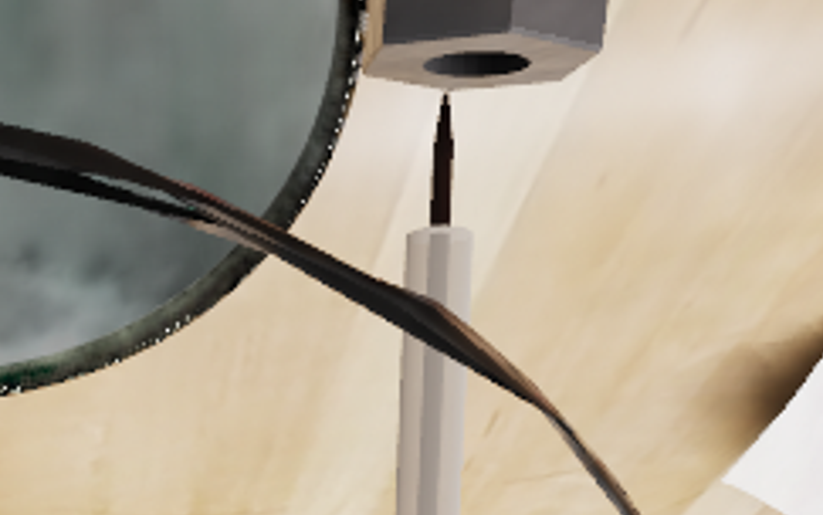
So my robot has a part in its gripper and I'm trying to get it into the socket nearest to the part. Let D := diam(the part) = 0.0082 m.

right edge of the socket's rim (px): [531, 63]
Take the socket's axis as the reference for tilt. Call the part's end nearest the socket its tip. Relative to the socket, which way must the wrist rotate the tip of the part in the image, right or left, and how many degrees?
Right, 2.6 degrees
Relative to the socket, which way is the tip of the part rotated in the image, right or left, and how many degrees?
Left, 2.6 degrees
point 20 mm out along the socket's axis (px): [459, 250]
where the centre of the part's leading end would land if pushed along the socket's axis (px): [447, 69]
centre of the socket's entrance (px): [476, 64]
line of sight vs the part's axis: 70.5°
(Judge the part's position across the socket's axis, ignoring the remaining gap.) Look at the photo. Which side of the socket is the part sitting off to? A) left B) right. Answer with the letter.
A
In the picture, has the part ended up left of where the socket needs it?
Yes
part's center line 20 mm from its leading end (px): [437, 269]
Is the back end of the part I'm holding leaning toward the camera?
Yes.
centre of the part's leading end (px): [445, 93]
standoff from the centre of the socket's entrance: 2.5 mm
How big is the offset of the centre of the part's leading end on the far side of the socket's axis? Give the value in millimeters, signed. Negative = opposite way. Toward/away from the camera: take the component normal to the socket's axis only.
+2.1
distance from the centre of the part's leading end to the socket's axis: 3.9 mm
